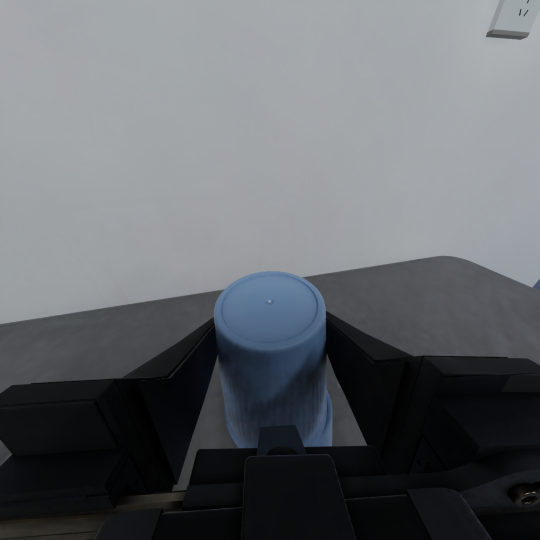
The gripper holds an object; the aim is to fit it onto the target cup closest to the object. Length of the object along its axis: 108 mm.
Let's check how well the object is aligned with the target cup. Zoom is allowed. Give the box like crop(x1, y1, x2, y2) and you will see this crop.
crop(60, 220, 350, 510)
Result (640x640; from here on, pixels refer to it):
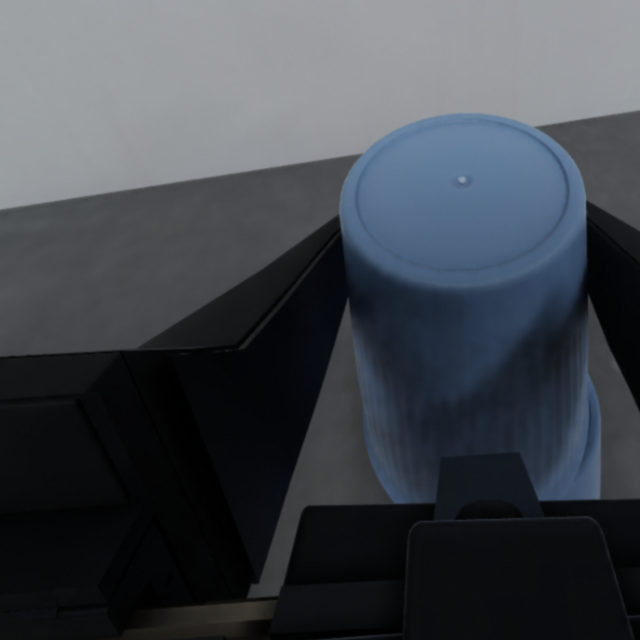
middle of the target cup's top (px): [526, 398]
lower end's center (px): [474, 385]
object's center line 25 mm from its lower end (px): [472, 353]
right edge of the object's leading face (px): [587, 395]
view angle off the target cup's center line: 23.9°
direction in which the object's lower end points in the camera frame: [0.04, 0.83, 0.56]
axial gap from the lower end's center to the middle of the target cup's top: 12.0 mm
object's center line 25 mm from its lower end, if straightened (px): [472, 349]
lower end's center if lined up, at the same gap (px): [527, 382]
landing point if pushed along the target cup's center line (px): [475, 400]
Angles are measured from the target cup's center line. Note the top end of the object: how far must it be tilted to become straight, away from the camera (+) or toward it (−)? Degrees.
2.4°
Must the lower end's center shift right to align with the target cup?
yes
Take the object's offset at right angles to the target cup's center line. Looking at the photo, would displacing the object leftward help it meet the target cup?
No
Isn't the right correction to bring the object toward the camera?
No
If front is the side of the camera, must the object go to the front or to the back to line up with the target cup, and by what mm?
To the back, 2.6 mm.
